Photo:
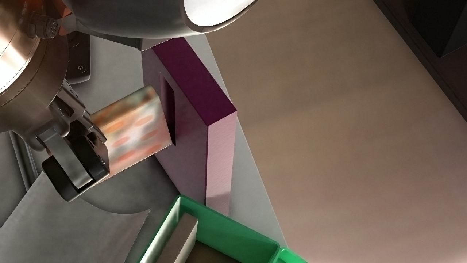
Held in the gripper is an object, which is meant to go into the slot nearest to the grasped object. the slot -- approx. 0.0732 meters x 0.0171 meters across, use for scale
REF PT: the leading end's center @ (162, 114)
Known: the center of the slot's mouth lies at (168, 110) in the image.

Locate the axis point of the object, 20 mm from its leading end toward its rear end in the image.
(134, 129)

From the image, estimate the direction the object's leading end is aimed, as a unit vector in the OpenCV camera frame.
[0.85, -0.49, 0.17]

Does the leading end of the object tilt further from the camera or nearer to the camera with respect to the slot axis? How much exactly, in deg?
7° nearer

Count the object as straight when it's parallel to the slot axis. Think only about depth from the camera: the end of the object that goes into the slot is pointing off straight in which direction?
Toward the camera

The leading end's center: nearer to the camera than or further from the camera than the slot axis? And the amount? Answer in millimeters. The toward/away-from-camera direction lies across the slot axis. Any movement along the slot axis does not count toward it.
Unclear from this view: probably between 8.0 mm nearer and 3.0 mm further. A closer look or another angle would help.

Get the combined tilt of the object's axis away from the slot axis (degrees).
7
